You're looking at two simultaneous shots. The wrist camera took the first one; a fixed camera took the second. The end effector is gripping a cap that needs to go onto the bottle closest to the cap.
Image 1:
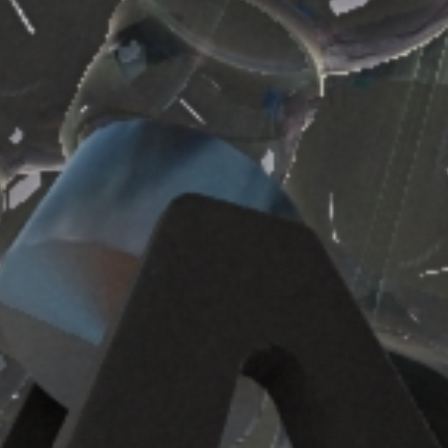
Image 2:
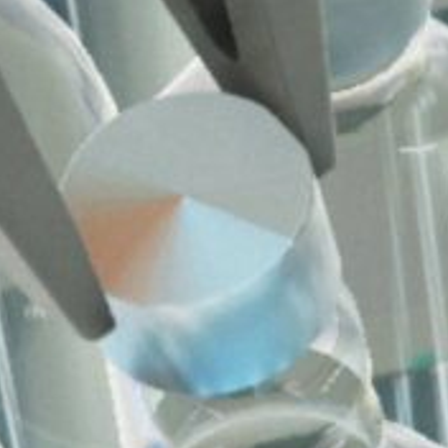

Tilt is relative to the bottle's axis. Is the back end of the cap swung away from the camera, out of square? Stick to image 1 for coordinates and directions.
No
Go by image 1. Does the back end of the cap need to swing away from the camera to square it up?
Yes
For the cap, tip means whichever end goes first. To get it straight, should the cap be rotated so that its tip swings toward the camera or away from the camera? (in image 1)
Toward the camera
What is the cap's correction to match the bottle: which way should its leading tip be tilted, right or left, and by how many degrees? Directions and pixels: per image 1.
Left, 4 degrees
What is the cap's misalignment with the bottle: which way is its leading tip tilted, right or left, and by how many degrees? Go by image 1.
Right, 4 degrees
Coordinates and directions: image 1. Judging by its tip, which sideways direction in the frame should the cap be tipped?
Left
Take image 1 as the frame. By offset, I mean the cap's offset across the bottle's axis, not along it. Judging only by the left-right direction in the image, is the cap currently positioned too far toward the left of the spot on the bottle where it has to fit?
No
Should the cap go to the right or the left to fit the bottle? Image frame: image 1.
It should go to the left.
